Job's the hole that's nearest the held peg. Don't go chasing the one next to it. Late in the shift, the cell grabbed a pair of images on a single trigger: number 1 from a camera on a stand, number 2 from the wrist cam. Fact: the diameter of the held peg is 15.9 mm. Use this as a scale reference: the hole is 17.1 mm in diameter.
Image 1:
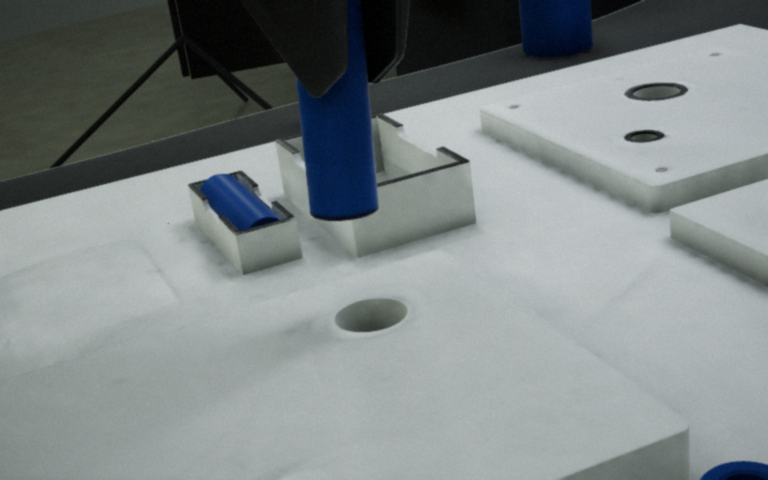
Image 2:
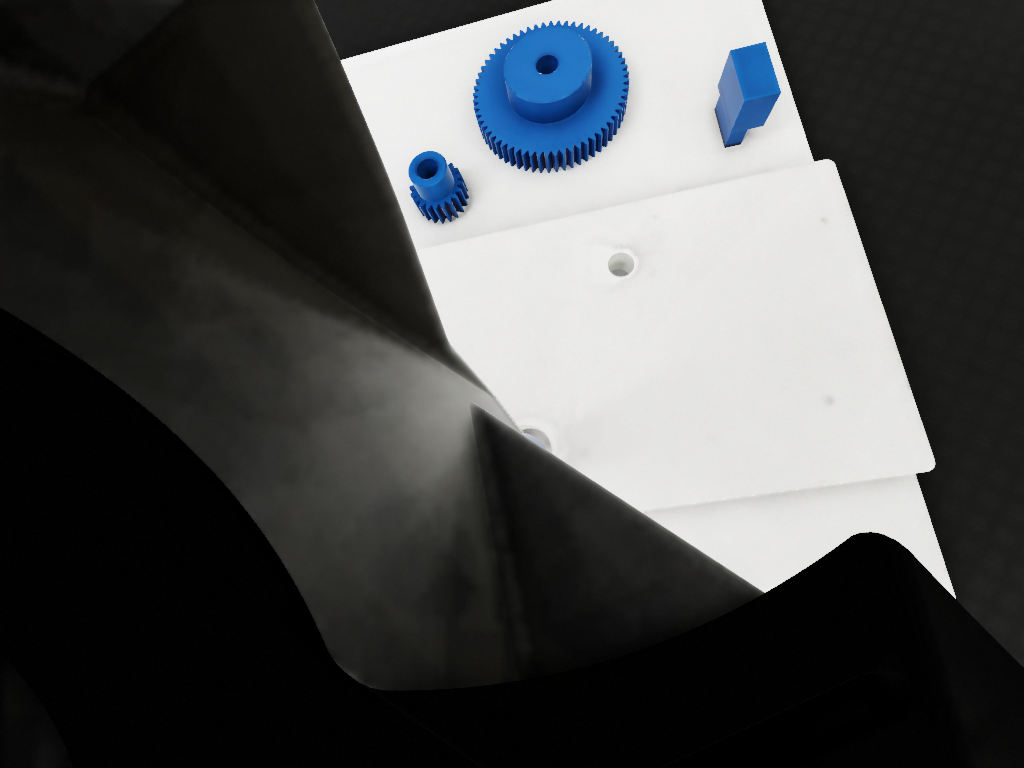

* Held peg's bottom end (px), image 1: (344, 212)
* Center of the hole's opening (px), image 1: (371, 314)
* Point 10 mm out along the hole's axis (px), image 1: (365, 276)
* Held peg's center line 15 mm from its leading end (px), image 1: (338, 148)
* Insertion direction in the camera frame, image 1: [0.13, 0.91, 0.38]
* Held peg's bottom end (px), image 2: (521, 461)
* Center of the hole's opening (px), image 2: (525, 450)
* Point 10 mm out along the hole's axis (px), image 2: (521, 449)
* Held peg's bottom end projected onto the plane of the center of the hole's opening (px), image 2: (531, 462)
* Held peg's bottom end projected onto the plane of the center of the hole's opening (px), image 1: (359, 309)
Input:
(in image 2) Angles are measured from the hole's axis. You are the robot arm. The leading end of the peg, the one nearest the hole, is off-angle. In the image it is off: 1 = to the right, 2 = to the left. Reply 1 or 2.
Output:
1
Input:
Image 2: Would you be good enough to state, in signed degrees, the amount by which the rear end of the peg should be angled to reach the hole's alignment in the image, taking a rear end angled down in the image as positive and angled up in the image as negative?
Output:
-6°
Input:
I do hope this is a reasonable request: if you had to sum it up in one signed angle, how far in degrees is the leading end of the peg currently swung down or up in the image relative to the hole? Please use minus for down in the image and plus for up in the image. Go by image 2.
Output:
+6°
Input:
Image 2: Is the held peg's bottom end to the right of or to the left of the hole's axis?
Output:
Right
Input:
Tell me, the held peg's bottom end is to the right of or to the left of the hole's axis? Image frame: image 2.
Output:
Right
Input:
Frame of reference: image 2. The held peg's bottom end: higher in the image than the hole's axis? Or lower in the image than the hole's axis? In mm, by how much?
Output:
3.9 mm lower
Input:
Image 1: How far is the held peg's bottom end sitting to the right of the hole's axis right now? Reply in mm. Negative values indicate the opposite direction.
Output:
-2.5
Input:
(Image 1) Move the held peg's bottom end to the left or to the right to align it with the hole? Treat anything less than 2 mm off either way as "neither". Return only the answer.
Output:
Right
